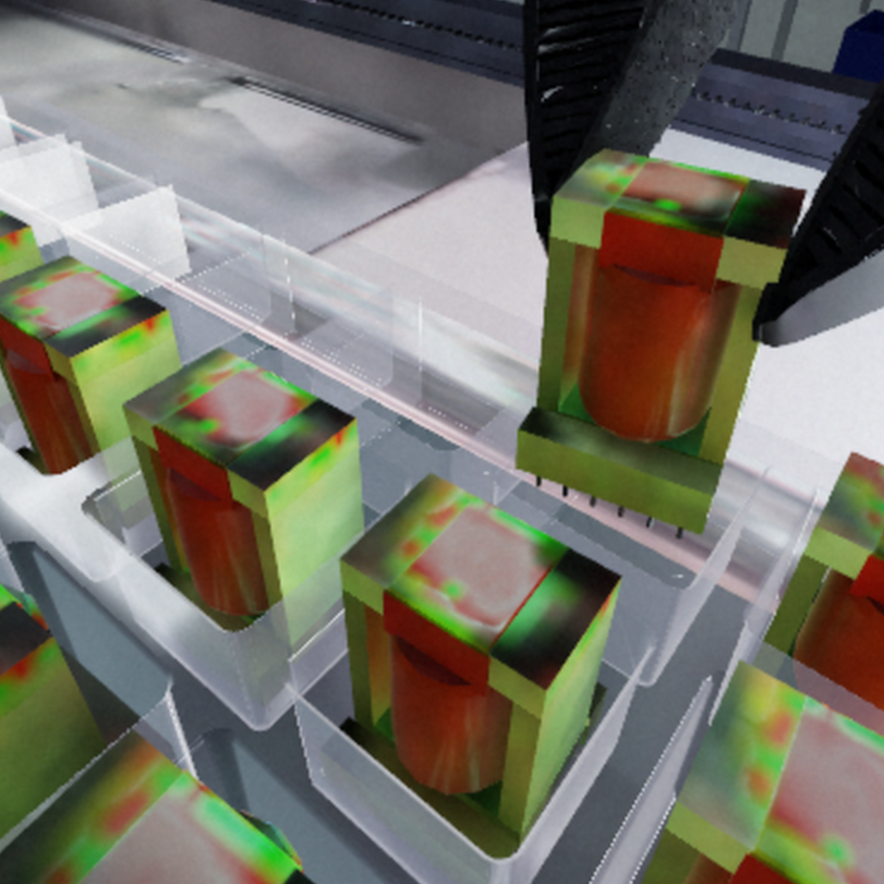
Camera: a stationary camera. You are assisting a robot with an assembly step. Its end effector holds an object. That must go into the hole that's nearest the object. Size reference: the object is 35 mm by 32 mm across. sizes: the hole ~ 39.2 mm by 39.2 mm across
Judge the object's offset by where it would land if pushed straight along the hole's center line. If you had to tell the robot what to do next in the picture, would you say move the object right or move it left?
I'd say move it right.

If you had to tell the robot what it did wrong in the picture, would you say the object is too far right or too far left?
I'd say it's too far left.

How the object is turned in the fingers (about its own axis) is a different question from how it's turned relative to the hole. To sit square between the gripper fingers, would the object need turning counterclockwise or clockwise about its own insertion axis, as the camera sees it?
Clockwise

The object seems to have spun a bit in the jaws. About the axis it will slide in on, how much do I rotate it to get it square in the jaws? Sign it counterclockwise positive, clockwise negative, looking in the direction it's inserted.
-11.4°

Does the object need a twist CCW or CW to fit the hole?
It needs an 11.3° twist CW.

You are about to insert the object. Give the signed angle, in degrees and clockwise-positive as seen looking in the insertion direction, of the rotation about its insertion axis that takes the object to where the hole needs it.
+11.3°
